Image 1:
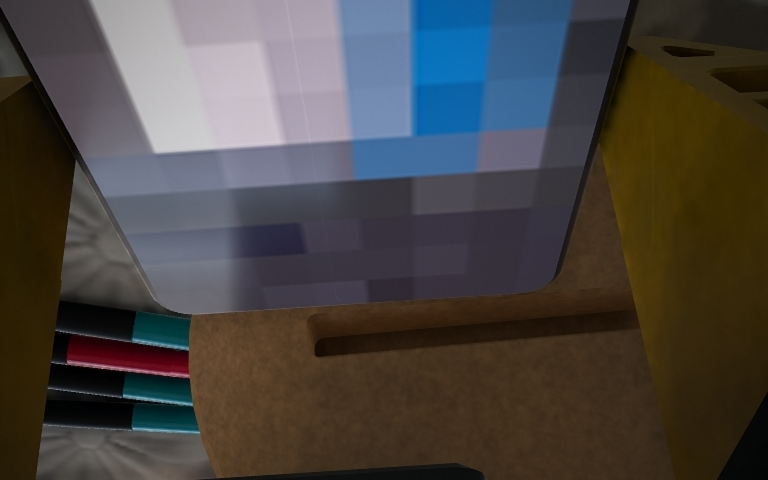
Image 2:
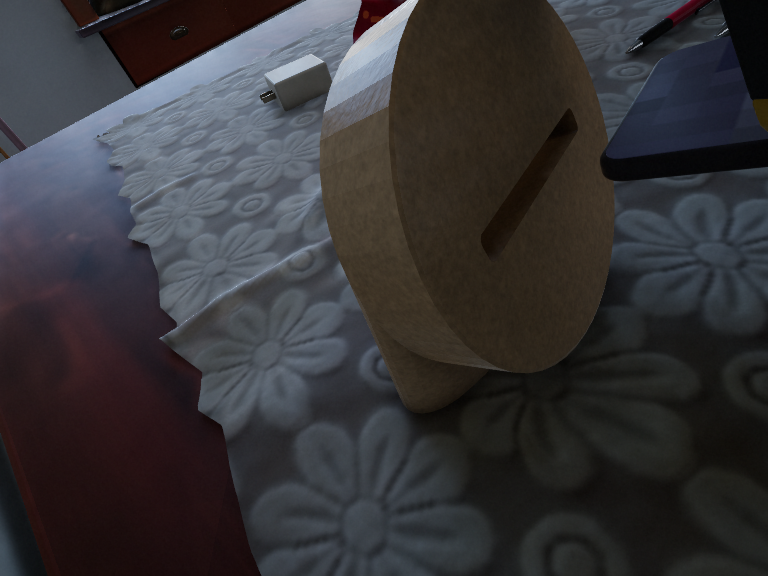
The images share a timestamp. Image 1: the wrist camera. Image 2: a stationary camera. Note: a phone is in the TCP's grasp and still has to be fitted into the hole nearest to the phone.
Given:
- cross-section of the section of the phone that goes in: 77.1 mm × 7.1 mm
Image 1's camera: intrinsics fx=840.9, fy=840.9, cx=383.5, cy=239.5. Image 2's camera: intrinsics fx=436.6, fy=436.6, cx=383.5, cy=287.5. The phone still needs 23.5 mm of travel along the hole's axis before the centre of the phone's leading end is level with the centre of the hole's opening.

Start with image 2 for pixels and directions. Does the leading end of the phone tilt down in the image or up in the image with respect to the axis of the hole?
up
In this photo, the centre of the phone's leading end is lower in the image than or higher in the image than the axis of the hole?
higher
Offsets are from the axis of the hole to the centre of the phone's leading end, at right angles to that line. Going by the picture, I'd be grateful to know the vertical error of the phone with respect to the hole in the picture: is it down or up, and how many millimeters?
Up, 12.1 mm
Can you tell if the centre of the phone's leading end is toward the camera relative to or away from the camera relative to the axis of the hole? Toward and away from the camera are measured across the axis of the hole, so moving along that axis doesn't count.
away
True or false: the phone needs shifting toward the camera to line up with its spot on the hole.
True
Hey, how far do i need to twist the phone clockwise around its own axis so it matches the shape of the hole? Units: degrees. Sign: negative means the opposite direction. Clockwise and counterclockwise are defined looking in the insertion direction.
-1.2
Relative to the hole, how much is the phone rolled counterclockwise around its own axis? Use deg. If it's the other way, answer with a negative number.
-1.2
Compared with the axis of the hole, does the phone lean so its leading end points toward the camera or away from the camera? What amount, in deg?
toward, 1.4 degrees
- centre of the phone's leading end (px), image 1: (358,292)
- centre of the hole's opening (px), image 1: (487,319)
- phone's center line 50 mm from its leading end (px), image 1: (338,126)
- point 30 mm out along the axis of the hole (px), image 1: (498,262)
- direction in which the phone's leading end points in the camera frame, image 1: [0.03, 0.54, 0.84]
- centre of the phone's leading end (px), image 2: (630,112)
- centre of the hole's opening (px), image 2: (535,176)
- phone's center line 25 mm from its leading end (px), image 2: (726,92)
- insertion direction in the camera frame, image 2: [-0.65, 0.02, 0.76]
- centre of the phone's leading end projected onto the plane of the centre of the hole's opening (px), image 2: (562,132)
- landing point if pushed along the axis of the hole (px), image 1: (365,334)
